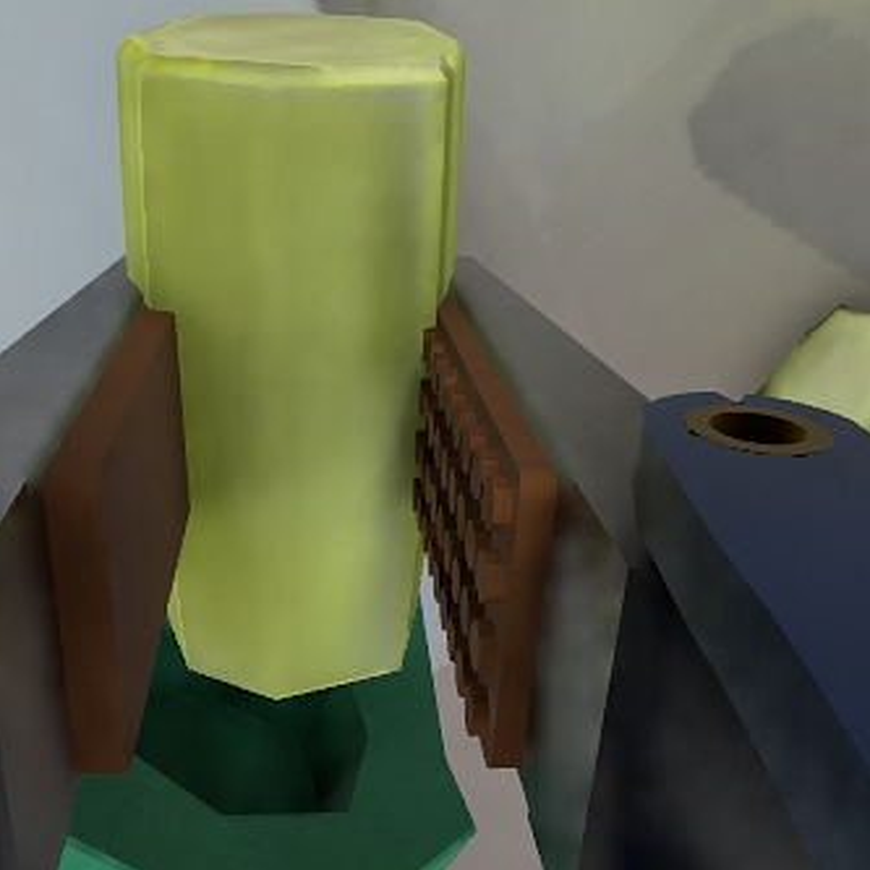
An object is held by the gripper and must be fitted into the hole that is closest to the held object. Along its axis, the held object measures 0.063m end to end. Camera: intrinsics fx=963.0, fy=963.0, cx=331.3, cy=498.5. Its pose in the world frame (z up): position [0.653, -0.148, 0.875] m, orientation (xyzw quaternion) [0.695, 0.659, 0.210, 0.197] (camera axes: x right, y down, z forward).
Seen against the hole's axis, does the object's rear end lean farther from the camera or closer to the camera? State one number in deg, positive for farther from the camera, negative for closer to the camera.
-9
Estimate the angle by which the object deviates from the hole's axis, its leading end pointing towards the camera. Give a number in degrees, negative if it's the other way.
-9
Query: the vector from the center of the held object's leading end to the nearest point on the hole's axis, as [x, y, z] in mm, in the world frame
[-0.2, -0.4, 3.1]
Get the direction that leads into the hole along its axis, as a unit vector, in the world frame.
[0.89, -0.45, 0.00]
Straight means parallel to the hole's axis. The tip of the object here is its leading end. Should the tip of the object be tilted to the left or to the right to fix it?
The tip should be tilted to the left.
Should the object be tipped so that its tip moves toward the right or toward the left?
Its tip should move toward the left.
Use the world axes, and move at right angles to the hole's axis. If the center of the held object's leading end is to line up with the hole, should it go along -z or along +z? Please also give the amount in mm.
3.1 mm +z
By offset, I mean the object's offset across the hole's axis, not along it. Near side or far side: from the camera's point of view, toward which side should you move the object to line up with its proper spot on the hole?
Near side
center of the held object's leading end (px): x=296, y=614
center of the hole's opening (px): x=248, y=710
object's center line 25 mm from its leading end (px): x=298, y=435
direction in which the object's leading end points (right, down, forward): [-0.03, 0.82, 0.57]
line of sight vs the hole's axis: 47°
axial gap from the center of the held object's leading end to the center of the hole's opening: 14.0 mm
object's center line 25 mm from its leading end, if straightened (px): x=387, y=449
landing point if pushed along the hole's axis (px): x=252, y=693
